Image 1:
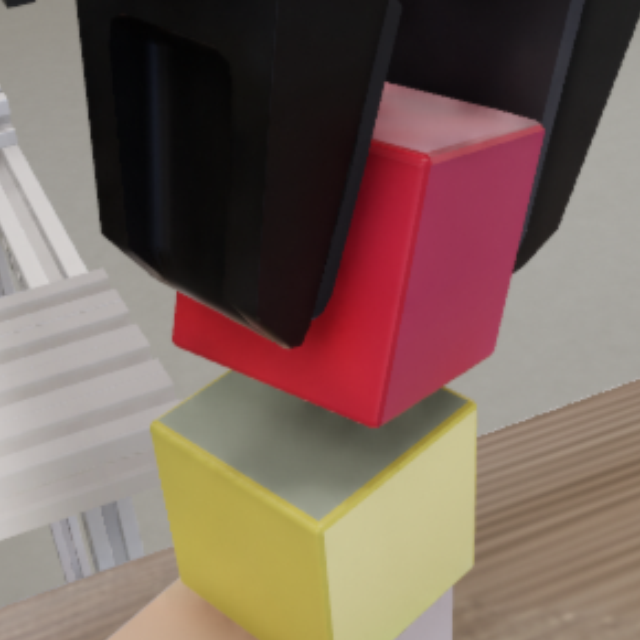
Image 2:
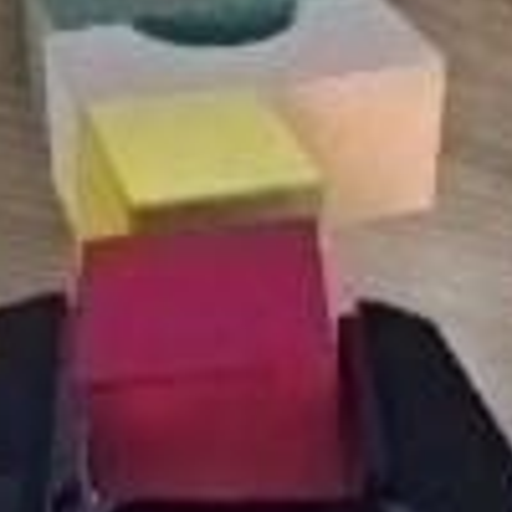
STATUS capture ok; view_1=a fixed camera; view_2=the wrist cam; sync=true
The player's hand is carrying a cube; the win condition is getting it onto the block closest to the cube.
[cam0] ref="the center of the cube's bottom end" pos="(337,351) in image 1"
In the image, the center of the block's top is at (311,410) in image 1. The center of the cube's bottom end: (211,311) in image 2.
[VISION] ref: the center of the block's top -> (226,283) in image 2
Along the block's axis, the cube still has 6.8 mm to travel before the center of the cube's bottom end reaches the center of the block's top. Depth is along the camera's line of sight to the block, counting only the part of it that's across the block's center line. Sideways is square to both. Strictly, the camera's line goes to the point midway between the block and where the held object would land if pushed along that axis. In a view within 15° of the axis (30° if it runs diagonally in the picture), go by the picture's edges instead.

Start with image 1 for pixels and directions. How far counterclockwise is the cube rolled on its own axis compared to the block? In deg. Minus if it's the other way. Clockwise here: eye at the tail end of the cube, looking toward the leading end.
10
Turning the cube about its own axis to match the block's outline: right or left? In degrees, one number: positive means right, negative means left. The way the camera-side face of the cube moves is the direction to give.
-10
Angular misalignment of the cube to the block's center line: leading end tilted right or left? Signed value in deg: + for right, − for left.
-13
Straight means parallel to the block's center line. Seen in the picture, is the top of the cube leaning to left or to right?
right
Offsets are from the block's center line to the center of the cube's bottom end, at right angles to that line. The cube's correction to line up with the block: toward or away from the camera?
Toward
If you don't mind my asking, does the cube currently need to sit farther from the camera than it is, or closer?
closer
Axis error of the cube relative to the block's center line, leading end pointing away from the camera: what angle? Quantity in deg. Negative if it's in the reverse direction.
-13
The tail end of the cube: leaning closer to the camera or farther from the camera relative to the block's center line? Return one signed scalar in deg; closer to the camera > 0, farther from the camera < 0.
-13
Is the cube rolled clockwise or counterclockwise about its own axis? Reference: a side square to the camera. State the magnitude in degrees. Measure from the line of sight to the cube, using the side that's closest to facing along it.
Clockwise, 28 degrees
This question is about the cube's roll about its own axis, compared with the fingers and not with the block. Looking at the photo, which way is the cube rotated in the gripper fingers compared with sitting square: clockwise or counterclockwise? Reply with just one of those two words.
counterclockwise
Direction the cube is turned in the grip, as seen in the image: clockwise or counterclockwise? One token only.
counterclockwise
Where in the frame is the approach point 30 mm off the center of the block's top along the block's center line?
(291,197)
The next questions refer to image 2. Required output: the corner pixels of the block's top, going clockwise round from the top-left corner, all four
(126,206), (334,179), (313,349), (122,381)
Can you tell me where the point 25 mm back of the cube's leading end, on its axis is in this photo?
(214,437)
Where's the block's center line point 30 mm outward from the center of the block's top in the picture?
(305,421)
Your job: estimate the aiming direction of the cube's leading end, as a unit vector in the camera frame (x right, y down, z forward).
[-0.04, -0.51, 0.86]
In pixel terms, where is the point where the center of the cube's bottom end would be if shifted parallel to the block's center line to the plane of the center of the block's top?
(196,283)
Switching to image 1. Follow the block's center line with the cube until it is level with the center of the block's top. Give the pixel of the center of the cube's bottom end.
(340,395)
